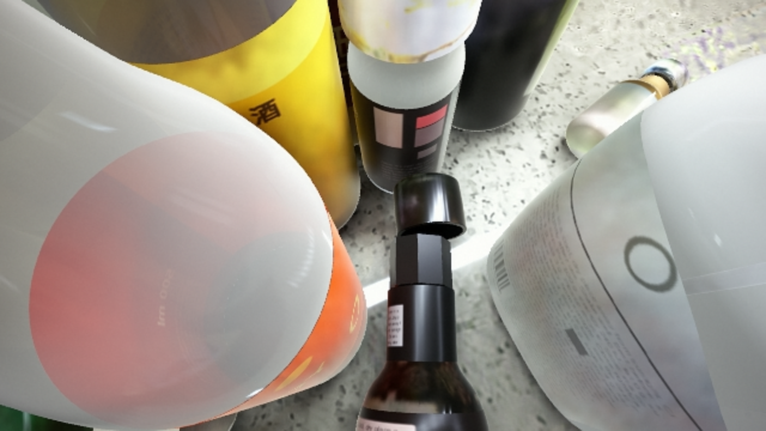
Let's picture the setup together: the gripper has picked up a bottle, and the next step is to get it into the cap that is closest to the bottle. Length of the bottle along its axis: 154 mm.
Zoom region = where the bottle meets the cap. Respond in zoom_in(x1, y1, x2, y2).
zoom_in(270, 151, 550, 431)
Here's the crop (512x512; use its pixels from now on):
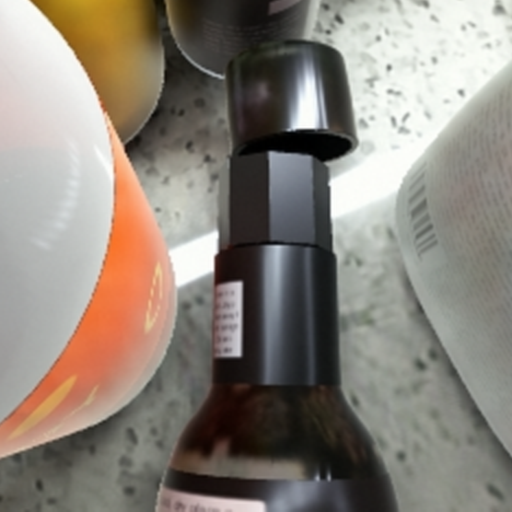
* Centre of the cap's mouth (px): [294, 150]
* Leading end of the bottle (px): [273, 168]
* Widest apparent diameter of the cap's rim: 114 px
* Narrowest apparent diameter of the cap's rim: 32 px
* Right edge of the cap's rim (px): [352, 144]
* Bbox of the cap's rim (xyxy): [238, 132, 351, 166]
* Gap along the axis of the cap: 4.7 mm
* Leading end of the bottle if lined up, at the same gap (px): [296, 168]
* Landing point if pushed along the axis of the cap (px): [271, 151]
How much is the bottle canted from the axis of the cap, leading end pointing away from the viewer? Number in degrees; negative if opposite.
2
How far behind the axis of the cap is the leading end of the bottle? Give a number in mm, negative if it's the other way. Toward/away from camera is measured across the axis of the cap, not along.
-2.1
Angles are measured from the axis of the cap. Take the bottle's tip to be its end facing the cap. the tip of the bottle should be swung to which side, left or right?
left
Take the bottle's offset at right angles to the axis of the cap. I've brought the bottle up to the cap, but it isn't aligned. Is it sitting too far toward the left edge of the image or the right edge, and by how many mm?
The left edge, 6.0 mm
